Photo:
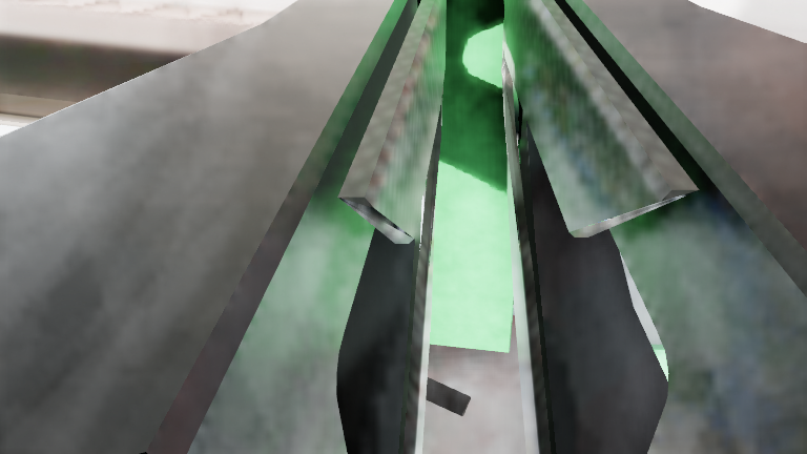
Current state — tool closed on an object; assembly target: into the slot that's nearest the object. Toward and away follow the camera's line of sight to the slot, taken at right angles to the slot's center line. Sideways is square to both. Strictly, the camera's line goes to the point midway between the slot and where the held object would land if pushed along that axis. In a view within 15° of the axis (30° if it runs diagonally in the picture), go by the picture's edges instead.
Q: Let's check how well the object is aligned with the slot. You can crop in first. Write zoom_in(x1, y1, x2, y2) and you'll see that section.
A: zoom_in(320, 14, 760, 454)
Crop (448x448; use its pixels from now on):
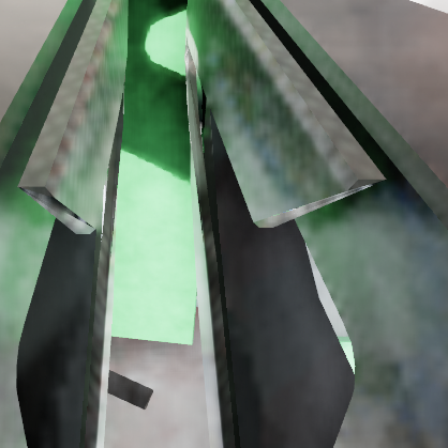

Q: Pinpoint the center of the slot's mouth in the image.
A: x=111, y=382

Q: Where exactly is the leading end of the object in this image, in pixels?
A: x=152, y=332

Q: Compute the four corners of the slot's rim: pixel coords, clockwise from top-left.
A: x=77, y=355, x=153, y=390, x=145, y=410, x=67, y=374

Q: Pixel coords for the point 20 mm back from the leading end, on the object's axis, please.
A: x=155, y=225

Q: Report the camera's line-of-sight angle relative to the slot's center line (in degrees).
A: 34

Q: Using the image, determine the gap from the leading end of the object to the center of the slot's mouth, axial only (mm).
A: 10

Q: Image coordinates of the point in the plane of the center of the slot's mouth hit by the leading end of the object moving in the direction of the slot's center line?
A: x=135, y=371

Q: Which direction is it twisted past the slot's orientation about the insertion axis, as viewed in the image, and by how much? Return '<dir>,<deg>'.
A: counterclockwise,13

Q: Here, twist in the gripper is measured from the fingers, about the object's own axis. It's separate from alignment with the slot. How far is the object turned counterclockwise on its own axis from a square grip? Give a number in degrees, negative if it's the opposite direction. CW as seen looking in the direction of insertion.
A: -6

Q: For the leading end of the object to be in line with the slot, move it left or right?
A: left

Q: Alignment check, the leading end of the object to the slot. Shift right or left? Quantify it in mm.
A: 3 mm left

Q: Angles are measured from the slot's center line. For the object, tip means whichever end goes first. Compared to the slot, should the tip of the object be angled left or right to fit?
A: Left.

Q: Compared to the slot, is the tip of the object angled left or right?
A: Right.

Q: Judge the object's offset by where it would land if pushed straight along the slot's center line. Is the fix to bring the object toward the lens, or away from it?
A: Toward the lens, 3 mm.

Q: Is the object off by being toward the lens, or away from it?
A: Away from the lens, 3 mm.
